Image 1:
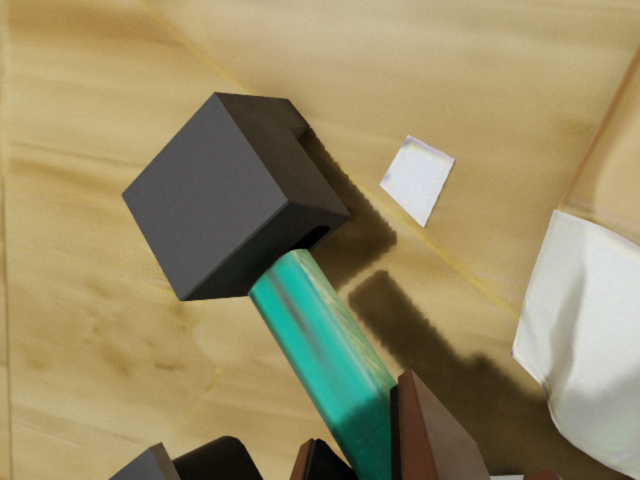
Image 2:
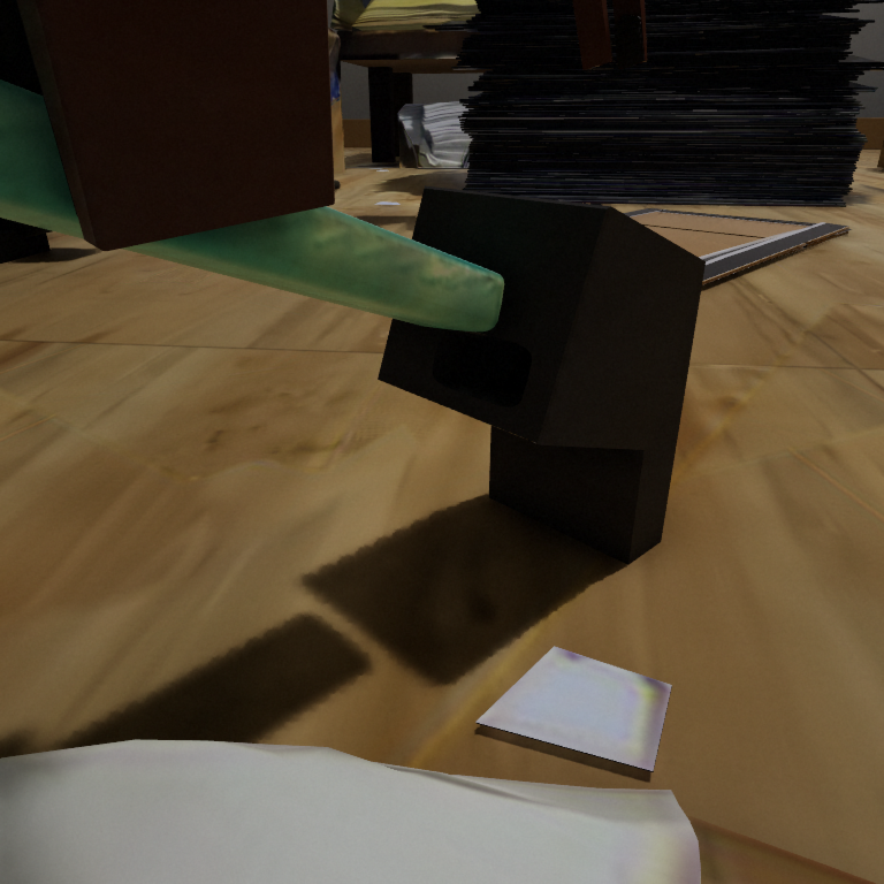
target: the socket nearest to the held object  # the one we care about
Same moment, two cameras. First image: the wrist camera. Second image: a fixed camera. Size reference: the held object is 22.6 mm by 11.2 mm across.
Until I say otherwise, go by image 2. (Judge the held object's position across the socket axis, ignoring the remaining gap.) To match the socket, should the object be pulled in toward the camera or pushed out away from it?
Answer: Pulled in

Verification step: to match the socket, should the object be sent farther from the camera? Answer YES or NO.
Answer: NO

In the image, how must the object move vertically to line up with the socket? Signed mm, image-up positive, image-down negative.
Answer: -10.8 mm

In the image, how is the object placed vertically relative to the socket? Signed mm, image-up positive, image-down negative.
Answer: +10.8 mm

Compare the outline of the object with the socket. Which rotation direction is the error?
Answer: Counterclockwise

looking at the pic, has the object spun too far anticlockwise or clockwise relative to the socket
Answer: anticlockwise

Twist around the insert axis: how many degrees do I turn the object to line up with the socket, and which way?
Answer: 7°, clockwise

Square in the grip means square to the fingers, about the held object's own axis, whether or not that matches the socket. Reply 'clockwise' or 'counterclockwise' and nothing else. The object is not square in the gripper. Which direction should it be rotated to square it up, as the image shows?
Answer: clockwise

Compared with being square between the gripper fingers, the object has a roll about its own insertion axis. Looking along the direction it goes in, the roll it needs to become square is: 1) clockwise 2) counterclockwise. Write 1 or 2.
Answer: 1

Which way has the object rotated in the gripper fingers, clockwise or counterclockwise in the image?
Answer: Counterclockwise
